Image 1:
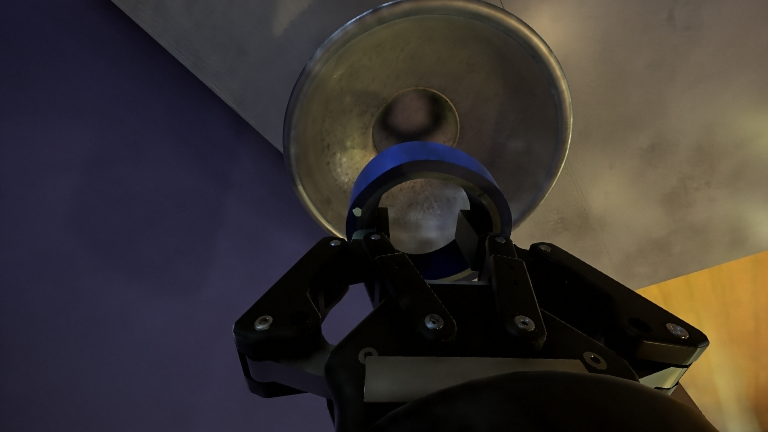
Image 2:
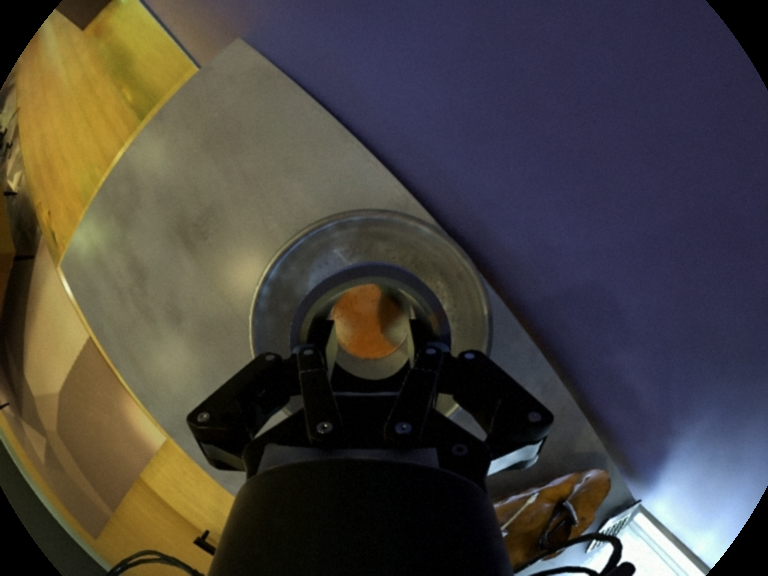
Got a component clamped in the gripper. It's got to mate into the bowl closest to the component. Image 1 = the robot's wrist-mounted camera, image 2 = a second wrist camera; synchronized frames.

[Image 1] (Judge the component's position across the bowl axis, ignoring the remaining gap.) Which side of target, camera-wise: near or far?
Far.
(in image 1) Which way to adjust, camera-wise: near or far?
Near.
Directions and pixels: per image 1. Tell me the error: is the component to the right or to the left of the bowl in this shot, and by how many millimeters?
To the left, 2 millimeters
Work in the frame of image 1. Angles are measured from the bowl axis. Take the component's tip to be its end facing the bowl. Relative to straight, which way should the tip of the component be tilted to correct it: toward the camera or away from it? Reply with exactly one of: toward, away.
toward
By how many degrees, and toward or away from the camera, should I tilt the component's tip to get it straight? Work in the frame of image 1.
5 degrees, toward the camera.
